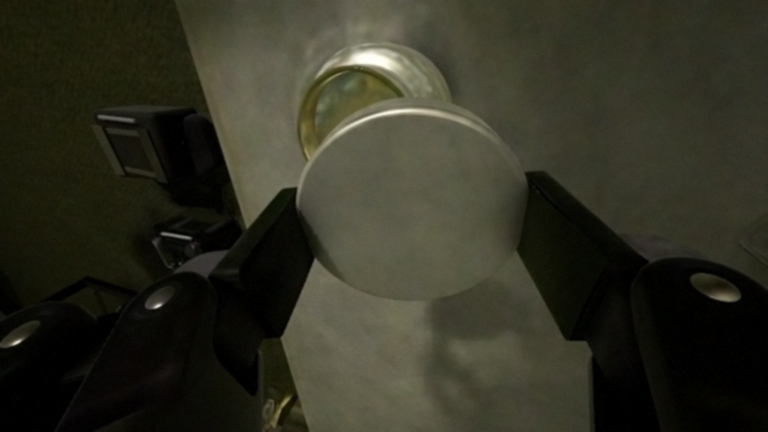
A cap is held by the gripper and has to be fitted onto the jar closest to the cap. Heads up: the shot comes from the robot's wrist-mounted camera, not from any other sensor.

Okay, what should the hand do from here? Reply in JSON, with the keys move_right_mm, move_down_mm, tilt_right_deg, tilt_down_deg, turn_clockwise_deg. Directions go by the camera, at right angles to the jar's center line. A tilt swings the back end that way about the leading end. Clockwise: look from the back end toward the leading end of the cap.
{"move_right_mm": -33.9, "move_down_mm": -9.5, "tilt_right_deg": -13, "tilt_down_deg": -5, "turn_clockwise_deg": 0}
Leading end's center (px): (408,204)
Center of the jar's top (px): (353,140)
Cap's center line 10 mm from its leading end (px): (408,223)
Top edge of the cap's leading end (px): (414,96)
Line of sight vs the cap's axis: 31.8°
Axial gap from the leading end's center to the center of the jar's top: 36.9 mm
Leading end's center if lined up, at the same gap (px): (310,166)
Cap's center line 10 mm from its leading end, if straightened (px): (400,220)
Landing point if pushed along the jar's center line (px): (426,168)
